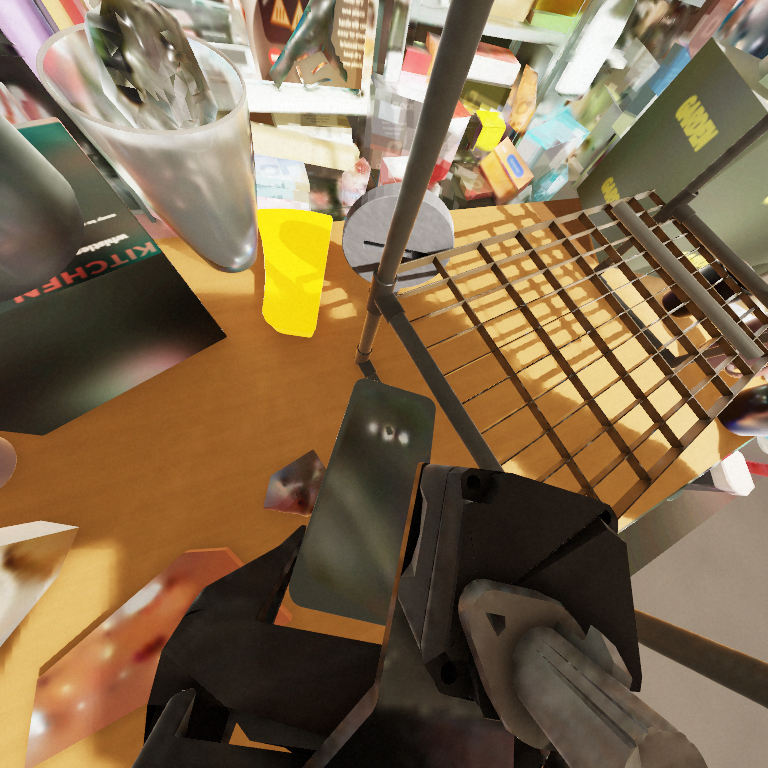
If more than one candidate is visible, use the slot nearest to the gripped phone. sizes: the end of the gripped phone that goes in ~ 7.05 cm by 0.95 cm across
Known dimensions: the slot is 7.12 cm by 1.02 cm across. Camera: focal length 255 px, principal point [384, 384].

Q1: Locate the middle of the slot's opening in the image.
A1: [397, 251]

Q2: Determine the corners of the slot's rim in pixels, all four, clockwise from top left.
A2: [364, 240], [431, 254], [428, 261], [362, 248]

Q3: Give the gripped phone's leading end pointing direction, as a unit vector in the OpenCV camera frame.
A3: [0.21, -0.81, 0.55]

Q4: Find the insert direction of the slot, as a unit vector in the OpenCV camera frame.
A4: [0.04, -0.95, 0.32]

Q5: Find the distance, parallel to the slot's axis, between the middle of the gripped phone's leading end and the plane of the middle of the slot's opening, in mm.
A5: 151 mm

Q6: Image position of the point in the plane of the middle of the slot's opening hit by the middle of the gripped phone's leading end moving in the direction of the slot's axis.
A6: [400, 251]

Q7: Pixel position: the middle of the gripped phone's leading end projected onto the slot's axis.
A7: [392, 389]

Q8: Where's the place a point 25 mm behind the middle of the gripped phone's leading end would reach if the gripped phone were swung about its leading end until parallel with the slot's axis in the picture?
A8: [395, 418]

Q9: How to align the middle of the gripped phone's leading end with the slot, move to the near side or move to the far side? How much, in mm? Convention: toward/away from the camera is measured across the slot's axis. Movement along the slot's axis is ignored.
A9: 0 mm

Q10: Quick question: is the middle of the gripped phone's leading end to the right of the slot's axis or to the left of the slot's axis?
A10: Right

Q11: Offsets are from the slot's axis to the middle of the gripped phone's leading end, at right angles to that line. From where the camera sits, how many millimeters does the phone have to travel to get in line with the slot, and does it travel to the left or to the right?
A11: 3 mm, to the left

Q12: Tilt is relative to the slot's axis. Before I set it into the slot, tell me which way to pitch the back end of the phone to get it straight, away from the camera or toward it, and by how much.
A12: Away from the camera by 15.4°

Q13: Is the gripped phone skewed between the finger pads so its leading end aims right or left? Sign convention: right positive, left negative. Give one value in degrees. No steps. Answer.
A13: 1.4
